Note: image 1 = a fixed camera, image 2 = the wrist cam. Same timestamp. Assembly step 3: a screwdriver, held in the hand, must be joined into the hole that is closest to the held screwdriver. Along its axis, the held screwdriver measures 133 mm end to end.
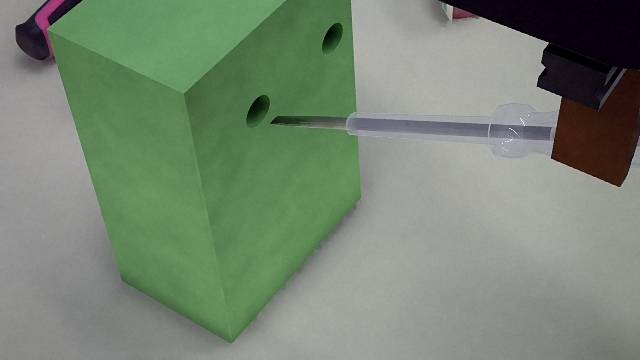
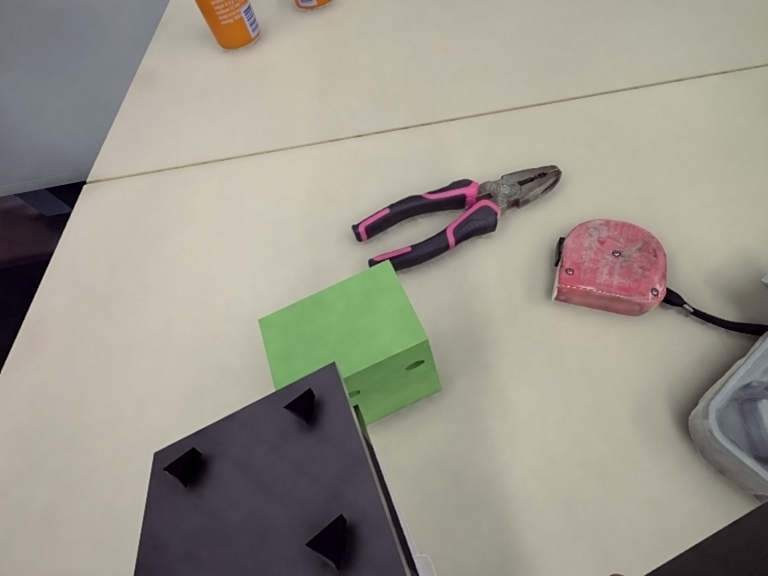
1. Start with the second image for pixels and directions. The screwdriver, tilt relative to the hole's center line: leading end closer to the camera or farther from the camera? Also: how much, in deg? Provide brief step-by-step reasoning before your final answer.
Leading end at (354, 405)
10 mm back along its center line: (361, 425)
If it were straight, that would be at (362, 428)
The difference has a component of 2.0 px closer to the camera
At about 0.54 px/mm, that's 2.0 / 0.54 = 3.7 mm
Its tail end leans asin(3.7 / 10) = 22° that way, so its leading end points farther from the camera
Answer: Farther, 22°
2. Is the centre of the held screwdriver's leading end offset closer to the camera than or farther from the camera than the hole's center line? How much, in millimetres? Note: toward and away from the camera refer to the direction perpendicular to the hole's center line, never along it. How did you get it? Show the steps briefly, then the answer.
The second image: leading end at (354, 405), hole at (351, 395)
The first image: leading end at (274, 119), hole at (258, 111)
Let g be the gap along the axis, d the offset away from the second image's camera, and s the offset to the right in the second image
s ≈ -0.1 mm
In the second image it looks 4.6 mm out along the axis: 0.96 g + 0.29 d = 4.6
In the first image it looks 0.1 mm across the axis (down is positive): 0.75 d - 0.66 s = 0.1
Solving: g = 4.8 mm, d = 0.0 mm
Answer: 0.0 mm
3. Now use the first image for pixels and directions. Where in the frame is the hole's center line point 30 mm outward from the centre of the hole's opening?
(365, 161)
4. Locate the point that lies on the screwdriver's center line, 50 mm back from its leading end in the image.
(458, 128)
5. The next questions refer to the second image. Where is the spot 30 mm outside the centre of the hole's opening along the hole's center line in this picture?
(376, 467)
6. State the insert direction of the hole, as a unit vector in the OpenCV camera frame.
[-0.37, -0.78, 0.50]
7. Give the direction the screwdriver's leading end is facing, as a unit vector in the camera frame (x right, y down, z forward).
[-0.34, -0.53, 0.78]
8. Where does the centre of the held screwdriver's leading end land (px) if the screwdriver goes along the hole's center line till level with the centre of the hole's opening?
(350, 395)
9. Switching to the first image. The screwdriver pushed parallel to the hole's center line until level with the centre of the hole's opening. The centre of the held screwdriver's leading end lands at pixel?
(257, 112)
